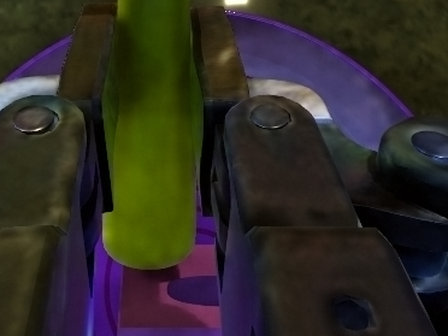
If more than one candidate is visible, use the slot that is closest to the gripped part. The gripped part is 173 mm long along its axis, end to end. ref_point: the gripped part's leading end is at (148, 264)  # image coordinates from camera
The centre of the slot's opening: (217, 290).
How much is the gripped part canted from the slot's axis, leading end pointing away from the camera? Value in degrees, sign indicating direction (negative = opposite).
20
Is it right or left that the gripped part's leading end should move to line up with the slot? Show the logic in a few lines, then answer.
Leading end at (148, 264), slot at (217, 290)
Gap along the axis ≈ 4.3 mm
Pushed straight in, it lands at (148, 279)
Its miss has a component of 69.0 px left
Scale that way ≈ 3.89 px/mm
Offset = 69.0 / 3.89 = 17.7 mm
Answer: right
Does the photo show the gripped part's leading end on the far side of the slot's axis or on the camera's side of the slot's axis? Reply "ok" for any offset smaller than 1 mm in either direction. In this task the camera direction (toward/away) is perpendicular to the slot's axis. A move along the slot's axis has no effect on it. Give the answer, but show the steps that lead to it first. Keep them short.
Leading end at (148, 264), slot at (217, 290)
Gap along the axis ≈ 4.3 mm
Pushed straight in, it lands at (148, 279)
Its miss has a component of 6.3 px away from the camera
Scale that way ≈ 2.6 px/mm
Offset = 6.3 / 2.6 = 2.4 mm
Answer: far side
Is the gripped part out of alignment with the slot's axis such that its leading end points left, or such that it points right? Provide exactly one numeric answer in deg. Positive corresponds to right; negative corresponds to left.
-1
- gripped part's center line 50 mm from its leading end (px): (152, 114)
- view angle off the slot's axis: 53 degrees
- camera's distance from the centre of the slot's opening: 15.0 cm
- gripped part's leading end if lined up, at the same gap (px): (217, 274)
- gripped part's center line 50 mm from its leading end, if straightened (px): (154, 77)
